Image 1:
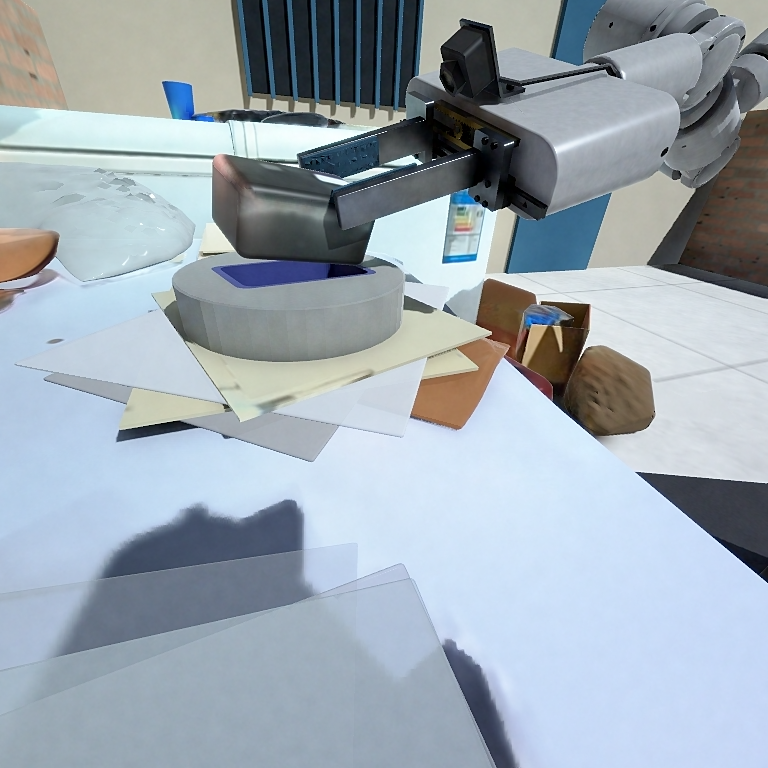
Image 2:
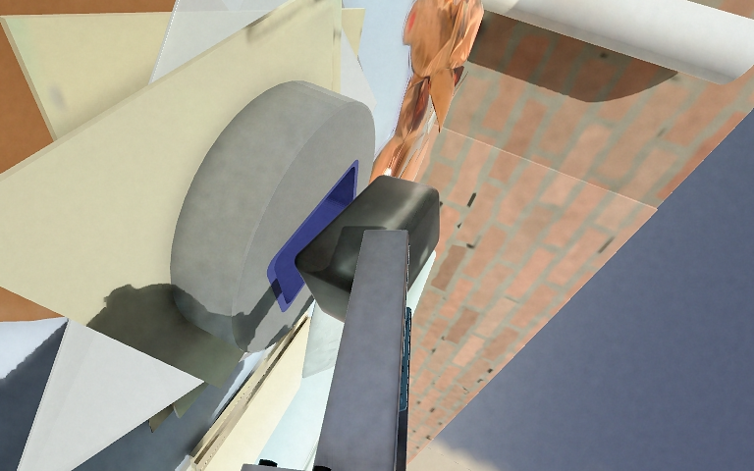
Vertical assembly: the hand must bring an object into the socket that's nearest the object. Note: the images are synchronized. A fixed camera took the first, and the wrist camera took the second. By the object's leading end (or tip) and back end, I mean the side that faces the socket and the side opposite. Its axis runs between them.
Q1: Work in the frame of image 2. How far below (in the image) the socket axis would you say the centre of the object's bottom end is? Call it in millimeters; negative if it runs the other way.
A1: -3.7
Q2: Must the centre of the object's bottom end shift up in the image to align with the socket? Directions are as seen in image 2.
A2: No
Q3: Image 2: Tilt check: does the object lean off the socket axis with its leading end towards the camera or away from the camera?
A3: Away
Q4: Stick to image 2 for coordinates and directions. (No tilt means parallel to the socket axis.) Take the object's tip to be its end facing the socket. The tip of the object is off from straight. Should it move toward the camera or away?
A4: toward
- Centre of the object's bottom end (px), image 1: [290, 246]
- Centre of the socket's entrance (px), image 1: [295, 270]
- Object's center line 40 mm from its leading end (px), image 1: [300, 179]
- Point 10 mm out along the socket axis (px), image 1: [294, 254]
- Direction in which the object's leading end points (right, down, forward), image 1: [-0.31, 0.71, 0.63]
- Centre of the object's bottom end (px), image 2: [348, 236]
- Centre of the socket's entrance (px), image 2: [322, 231]
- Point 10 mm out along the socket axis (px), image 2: [337, 238]
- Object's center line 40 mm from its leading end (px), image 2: [411, 260]
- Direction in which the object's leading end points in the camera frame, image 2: [-0.85, -0.30, 0.44]
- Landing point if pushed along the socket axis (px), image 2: [324, 226]
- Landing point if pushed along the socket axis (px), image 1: [292, 271]
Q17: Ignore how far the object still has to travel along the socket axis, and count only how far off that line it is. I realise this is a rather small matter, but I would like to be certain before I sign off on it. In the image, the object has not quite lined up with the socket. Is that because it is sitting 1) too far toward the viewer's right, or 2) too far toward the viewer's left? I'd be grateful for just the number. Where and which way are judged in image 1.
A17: 2
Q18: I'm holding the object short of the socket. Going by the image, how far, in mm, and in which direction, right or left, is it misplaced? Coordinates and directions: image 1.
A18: 2.0 mm, left
